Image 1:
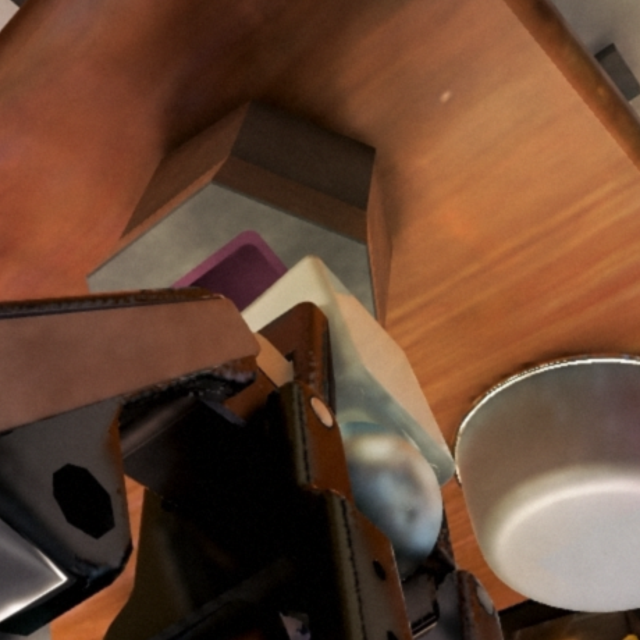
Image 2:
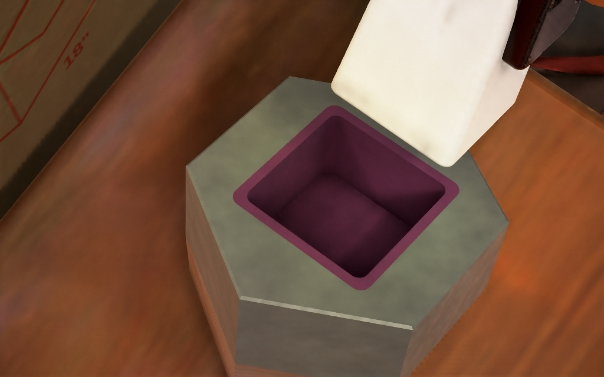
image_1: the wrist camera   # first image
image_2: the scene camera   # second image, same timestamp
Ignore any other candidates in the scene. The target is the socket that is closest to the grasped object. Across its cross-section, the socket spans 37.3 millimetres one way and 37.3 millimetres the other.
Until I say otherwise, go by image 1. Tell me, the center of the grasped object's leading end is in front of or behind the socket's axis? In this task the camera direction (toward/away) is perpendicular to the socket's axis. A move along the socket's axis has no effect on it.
In front

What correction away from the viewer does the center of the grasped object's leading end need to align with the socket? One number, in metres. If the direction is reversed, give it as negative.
+0.0109

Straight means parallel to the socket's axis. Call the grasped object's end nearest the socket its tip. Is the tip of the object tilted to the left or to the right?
The tip is tilted to the left.

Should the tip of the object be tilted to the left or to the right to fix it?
The tip should be tilted to the right.

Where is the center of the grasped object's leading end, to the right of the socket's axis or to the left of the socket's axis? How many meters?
Right, 0.0158 m

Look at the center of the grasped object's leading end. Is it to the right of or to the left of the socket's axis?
Right

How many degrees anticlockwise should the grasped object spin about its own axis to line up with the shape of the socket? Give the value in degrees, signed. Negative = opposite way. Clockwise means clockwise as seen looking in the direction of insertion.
-2

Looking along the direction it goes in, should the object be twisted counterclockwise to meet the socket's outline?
No.

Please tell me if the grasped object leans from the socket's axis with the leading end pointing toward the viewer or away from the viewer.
Away

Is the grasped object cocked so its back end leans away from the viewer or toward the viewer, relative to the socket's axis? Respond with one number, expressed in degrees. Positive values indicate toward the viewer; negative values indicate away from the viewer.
+6
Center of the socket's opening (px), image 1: (240, 336)
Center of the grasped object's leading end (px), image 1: (304, 353)
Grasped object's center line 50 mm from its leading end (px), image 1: (340, 454)
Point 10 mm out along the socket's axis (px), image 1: (235, 351)
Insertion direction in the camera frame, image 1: [-0.04, -0.36, 0.93]
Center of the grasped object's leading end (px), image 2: (423, 96)
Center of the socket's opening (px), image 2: (347, 192)
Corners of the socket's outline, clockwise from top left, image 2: (242, 196), (334, 112), (449, 188), (360, 281)
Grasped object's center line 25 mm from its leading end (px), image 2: (457, 18)
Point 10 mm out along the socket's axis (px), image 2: (351, 168)
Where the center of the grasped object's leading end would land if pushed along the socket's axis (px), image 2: (408, 162)
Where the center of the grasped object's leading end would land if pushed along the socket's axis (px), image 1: (309, 312)

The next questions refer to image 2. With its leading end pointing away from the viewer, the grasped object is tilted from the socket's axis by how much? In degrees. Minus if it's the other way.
-7

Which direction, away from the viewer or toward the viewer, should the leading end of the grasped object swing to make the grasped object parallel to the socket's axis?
Away
